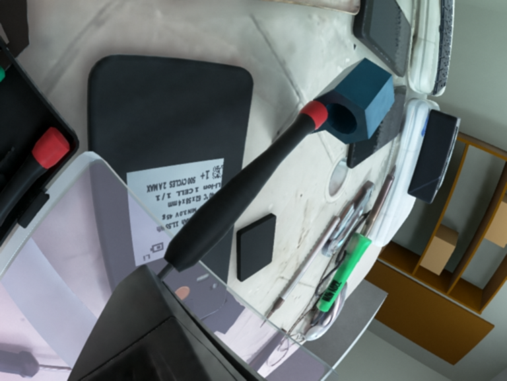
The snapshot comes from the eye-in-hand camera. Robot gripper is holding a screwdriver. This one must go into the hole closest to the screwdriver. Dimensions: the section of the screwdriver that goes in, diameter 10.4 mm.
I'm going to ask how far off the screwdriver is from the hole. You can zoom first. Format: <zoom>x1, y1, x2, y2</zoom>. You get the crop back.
<zoom>230, 30, 390, 190</zoom>
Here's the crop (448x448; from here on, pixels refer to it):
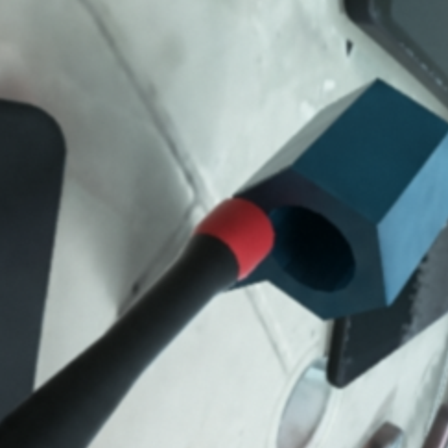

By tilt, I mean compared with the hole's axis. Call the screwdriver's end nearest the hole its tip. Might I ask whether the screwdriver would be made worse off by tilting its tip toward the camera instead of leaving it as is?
No

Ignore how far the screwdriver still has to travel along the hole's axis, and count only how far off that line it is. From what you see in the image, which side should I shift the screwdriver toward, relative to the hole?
The right

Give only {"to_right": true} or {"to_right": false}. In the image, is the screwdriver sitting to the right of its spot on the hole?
{"to_right": false}

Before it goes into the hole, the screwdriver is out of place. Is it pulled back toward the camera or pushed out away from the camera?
Pushed out

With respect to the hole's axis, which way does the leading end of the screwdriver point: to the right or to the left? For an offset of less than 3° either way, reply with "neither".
neither

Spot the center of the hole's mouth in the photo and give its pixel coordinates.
(308,249)

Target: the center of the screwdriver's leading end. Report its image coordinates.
(244,226)

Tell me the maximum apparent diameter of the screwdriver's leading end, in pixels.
70

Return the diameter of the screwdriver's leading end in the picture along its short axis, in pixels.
52

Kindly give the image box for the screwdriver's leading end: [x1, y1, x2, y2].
[214, 195, 276, 256]

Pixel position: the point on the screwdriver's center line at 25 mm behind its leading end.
(159,315)

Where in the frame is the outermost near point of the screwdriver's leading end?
(262,205)

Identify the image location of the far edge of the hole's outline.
(285,272)

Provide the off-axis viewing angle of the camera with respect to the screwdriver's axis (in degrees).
39

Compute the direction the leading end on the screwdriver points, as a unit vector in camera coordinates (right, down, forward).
[0.59, -0.65, 0.47]

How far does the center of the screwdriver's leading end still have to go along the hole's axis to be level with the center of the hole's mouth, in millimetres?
2 mm

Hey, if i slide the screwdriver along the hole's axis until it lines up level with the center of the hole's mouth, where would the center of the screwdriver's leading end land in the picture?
(252,218)

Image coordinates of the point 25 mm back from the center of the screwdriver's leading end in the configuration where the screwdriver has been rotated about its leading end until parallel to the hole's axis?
(144,330)

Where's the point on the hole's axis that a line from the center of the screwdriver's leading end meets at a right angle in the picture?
(302,257)
